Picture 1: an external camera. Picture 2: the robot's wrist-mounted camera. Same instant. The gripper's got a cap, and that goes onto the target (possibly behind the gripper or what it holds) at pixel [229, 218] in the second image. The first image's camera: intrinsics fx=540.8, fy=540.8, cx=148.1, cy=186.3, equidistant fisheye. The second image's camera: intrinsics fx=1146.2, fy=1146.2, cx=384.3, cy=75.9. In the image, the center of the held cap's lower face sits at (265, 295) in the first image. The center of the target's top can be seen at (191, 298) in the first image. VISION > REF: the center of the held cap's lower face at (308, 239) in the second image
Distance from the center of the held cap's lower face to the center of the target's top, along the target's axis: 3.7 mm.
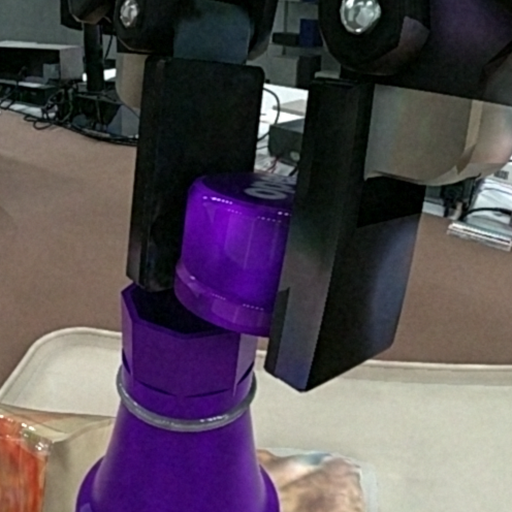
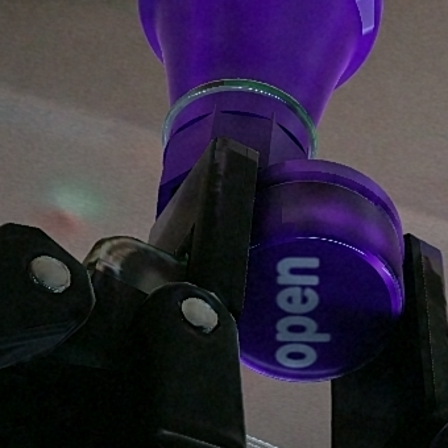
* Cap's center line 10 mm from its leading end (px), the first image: (275, 235)
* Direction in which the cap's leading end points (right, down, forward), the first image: [-0.09, 0.97, 0.22]
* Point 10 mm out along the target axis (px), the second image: (222, 264)
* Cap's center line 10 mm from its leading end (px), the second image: (306, 279)
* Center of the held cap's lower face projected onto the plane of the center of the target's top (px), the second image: (309, 223)
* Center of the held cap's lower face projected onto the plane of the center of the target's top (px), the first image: (262, 314)
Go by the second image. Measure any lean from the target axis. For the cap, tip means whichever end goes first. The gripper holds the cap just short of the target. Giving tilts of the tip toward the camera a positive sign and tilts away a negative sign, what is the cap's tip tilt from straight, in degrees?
-9°
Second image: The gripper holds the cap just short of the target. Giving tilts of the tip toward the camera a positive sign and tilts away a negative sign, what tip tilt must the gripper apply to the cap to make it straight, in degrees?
+9°
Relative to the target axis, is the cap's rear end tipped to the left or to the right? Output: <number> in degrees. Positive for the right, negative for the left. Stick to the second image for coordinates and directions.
+1
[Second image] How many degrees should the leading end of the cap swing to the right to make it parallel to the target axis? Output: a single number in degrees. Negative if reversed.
+1
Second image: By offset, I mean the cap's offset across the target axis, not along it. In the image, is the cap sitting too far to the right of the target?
Yes
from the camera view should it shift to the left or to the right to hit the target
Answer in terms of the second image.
to the left
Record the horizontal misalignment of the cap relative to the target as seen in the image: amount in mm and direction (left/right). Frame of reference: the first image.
12 mm right
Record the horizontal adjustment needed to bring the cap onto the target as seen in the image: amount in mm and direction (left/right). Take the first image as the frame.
12 mm left
